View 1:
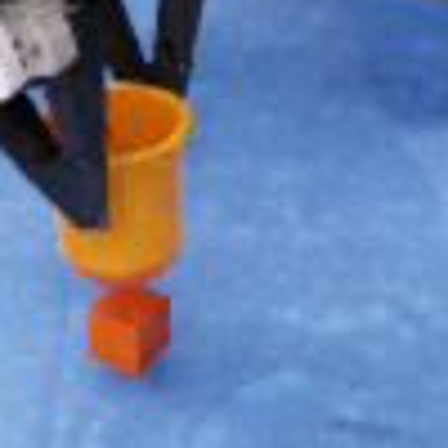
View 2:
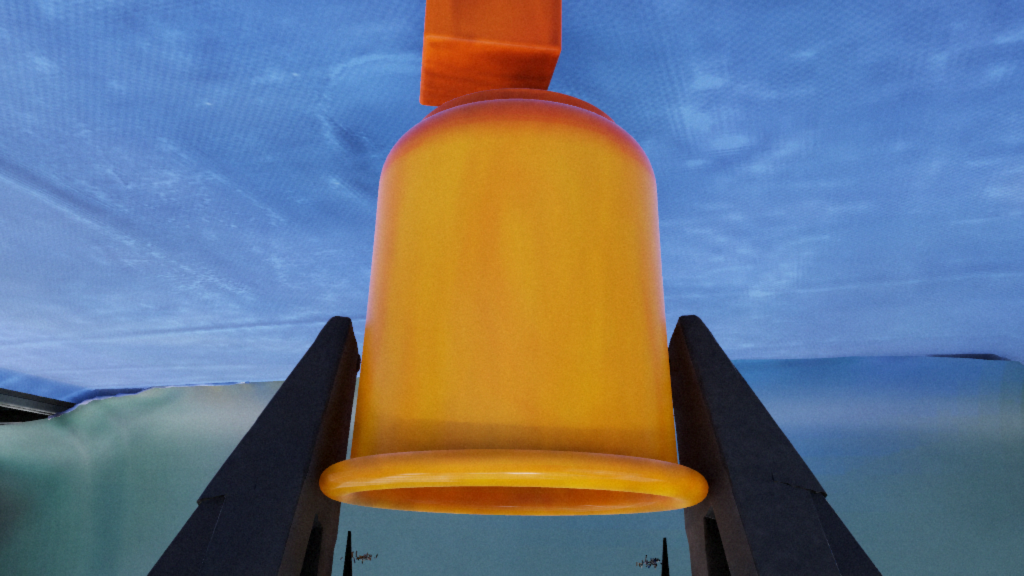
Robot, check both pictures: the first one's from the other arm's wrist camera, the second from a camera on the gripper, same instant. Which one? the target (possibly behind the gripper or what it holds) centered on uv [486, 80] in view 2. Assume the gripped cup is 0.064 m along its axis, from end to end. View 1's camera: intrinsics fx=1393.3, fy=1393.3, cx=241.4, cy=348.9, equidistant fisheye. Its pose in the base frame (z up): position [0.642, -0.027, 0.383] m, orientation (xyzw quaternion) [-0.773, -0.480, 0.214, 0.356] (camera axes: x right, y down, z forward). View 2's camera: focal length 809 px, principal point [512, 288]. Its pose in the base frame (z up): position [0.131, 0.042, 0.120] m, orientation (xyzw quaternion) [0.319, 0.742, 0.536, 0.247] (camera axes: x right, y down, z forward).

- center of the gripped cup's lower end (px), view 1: [123, 259]
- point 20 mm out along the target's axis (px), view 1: [126, 263]
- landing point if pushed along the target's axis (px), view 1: [124, 290]
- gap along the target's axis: 16.2 mm
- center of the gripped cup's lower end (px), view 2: [518, 145]
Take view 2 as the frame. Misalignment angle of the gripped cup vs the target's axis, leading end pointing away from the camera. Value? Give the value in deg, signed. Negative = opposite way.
2
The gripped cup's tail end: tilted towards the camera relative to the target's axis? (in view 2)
yes
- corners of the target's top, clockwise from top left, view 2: [422, 35], [563, 50], [539, 118], [417, 107]
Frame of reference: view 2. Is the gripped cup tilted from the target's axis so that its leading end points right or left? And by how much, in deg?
0 degrees
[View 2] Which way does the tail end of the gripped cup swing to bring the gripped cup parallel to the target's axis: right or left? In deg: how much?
0 degrees
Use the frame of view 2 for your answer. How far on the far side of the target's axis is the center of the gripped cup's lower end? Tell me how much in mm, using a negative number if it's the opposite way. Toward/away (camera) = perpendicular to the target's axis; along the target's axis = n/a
-4.6
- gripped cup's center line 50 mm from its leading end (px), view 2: [514, 415]
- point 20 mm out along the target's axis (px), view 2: [482, 173]
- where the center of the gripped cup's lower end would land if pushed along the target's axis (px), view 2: [520, 68]
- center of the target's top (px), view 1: [128, 303]
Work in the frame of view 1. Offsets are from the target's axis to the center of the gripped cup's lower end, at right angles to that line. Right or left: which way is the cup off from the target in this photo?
It's off to the left.
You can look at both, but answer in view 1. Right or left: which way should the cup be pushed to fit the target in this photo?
It should be pushed to the right.
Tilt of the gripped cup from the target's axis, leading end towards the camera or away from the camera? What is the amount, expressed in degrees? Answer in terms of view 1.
towards, 1 degree
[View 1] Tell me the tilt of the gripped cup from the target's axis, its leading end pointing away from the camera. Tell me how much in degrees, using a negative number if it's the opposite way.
-1
